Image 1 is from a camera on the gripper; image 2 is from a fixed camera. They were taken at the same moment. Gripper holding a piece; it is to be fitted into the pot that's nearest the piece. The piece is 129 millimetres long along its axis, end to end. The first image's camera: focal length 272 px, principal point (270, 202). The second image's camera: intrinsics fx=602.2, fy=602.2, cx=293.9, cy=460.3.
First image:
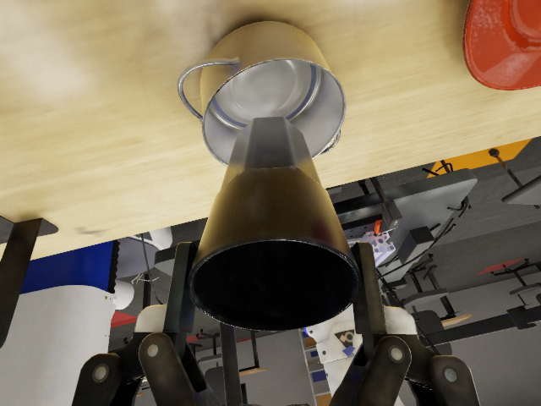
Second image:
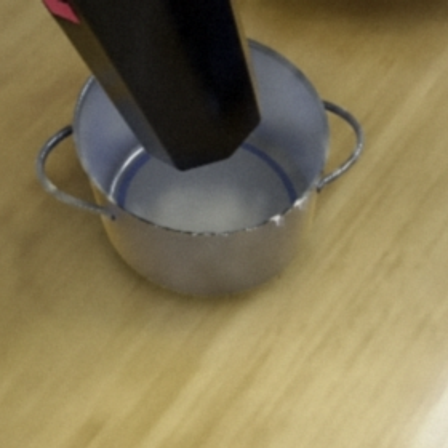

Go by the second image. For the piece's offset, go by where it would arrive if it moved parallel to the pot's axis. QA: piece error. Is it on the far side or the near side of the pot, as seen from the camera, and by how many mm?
Near side, 9.8 mm
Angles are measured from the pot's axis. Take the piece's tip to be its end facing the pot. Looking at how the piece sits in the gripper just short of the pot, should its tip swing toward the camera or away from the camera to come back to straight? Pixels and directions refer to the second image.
Its tip should swing 5.1° away from the camera.
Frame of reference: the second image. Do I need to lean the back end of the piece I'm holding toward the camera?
Yes.
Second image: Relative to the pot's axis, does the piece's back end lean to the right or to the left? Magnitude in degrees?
18.8 degrees left
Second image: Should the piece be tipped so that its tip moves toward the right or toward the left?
Its tip should move toward the left.
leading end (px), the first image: (270, 147)
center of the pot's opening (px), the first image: (275, 128)
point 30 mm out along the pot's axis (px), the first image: (284, 156)
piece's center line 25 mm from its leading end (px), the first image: (270, 164)
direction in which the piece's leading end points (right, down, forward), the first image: [-0.02, -0.66, 0.75]
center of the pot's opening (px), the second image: (204, 126)
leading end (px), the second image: (203, 121)
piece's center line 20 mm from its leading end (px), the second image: (184, 79)
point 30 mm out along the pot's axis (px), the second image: (200, 66)
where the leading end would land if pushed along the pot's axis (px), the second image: (204, 143)
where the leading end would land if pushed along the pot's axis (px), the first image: (267, 136)
